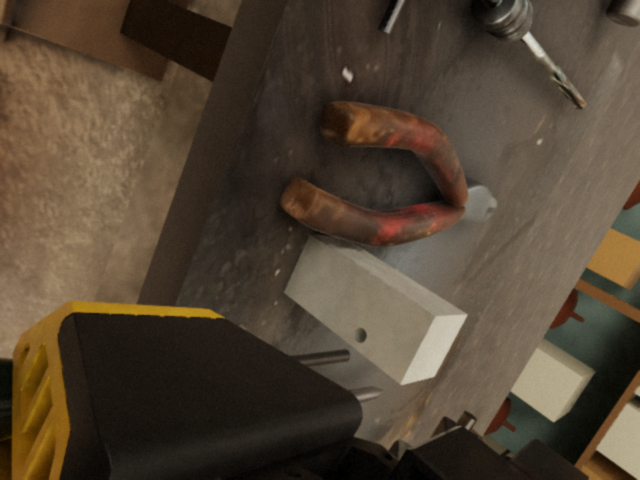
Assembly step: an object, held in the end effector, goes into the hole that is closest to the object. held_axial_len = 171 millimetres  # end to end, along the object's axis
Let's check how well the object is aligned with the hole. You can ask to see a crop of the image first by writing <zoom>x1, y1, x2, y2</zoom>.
<zoom>300, 300, 400, 400</zoom>
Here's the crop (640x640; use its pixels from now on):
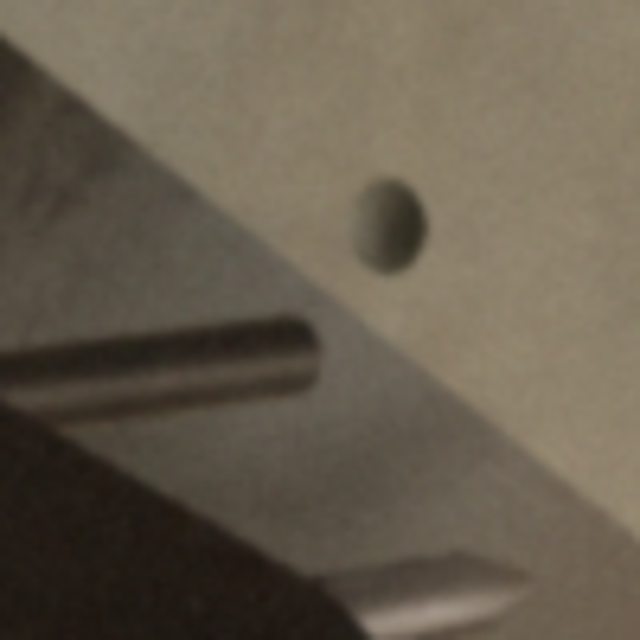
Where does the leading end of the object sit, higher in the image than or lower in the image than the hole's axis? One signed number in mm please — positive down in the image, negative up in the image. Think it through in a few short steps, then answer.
Leading end at (295, 355), hole at (386, 226)
Gap along the axis ≈ 14.5 mm
Pushed straight in, it lands at (425, 336)
Its miss has a component of 113.9 px down in the image
Scale that way ≈ 15.8 px/mm
Offset = 113.9 / 15.8 = 7.2 mm
Final answer: 7.2
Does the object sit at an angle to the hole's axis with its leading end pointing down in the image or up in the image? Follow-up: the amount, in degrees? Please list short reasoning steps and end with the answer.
Leading end at (295, 355)
20 mm back along its center line: (89, 374)
If it were straight, that would be at (90, 383)
The difference has a component of 9.2 px up in the image
At about 18.26 px/mm, that's 9.2 / 18.26 = 0.5 mm
Its back end leans asin(0.5 / 20) = 1° that way, so its leading end points down in the image
Final answer: Down, 1 degree
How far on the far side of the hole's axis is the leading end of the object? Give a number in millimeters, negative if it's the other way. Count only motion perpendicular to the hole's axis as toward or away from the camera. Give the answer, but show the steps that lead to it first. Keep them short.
Leading end at (295, 355), hole at (386, 226)
Gap along the axis ≈ 14.5 mm
Pushed straight in, it lands at (425, 336)
Its miss has a component of 24.4 px closer to the camera
Scale that way ≈ 12.92 px/mm
Offset = 24.4 / 12.92 = 1.9 mm
Final answer: -1.9
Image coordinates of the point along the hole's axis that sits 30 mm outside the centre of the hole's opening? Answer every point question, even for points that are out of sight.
(100, 252)
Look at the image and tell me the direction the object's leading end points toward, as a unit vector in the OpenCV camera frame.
[0.62, 0.12, 0.78]
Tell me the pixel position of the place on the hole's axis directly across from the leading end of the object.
(256, 238)
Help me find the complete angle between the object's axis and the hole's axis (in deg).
1 degree
